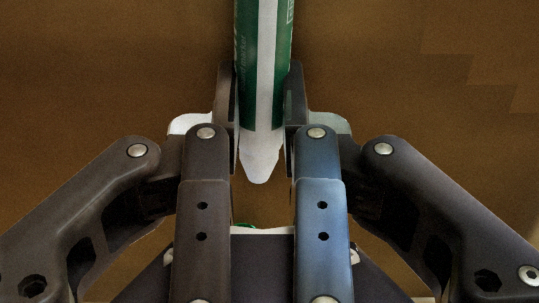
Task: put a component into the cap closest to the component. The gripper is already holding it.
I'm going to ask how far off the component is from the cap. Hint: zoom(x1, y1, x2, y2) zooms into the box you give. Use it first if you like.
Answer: zoom(170, 20, 430, 280)
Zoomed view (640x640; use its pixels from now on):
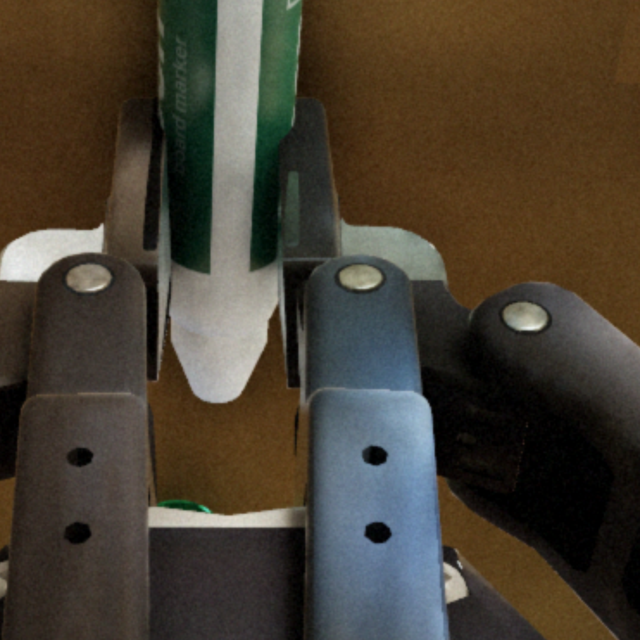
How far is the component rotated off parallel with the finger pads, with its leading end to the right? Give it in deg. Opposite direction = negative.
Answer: -1
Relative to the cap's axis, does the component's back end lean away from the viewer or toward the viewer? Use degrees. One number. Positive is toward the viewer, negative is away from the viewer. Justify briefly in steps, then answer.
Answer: Leading end at [217, 385]
50 mm back along its center line: [227, 102]
If it were straight, that would be at [223, 98]
The difference has a component of 4.0 px toward the viewer
At about 3.83 px/mm, that's 4.0 / 3.83 = 1.0 mm
Its back end leans asin(1.0 / 50) = 1° that way, so its leading end points away from the viewer
So: 1
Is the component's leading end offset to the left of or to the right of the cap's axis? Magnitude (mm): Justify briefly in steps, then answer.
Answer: Leading end at [217, 385], cap at [176, 533]
Gap along the axis ≈ 36.0 mm
Pushed straight in, it lands at [213, 544]
Its miss has a component of 37.4 px to the right
Scale that way ≈ 5.85 px/mm
Offset = 37.4 / 5.85 = 6.4 mm
So: right, 6.4 mm
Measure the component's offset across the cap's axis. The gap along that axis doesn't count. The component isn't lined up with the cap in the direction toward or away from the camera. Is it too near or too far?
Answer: Too near
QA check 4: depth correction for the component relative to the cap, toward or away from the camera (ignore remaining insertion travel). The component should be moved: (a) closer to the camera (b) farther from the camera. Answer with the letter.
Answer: b
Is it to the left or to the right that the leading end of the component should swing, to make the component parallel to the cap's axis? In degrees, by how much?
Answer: right, 1°
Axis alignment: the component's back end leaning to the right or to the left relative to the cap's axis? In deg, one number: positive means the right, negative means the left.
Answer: 1
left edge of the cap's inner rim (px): [133, 533]
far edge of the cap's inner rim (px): [177, 502]
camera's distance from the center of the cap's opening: 24.1 cm
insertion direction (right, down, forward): [-0.03, 0.78, 0.63]
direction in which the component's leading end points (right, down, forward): [-0.04, 0.77, 0.64]
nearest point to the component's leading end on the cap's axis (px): [175, 374]
